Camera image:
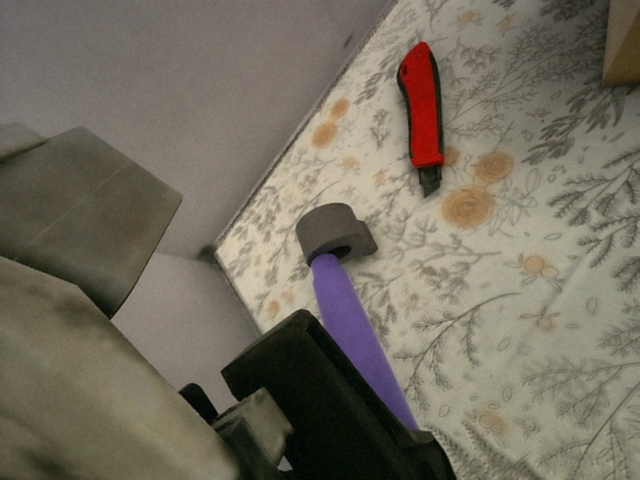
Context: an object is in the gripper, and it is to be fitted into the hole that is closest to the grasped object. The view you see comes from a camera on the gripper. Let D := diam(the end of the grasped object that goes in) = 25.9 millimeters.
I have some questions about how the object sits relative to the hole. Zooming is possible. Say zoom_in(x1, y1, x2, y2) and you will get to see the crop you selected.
zoom_in(240, 180, 410, 350)
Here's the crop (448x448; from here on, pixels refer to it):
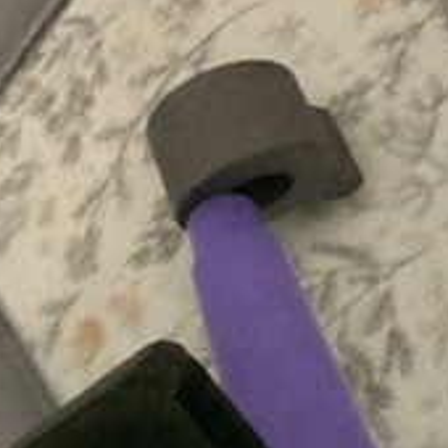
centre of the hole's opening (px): (257, 194)
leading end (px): (222, 219)
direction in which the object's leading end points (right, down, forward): [-0.24, -0.62, 0.75]
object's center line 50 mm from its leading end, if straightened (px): (277, 364)
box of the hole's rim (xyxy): [220, 172, 293, 214]
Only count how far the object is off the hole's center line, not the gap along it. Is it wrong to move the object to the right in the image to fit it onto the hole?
No
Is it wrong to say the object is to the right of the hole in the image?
Yes
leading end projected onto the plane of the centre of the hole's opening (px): (217, 207)
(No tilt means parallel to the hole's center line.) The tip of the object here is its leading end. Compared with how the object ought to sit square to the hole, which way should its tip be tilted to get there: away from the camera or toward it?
Toward it
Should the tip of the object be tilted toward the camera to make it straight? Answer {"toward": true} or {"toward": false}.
{"toward": true}
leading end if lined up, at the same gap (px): (262, 207)
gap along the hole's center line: 5.0 mm
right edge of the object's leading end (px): (256, 206)
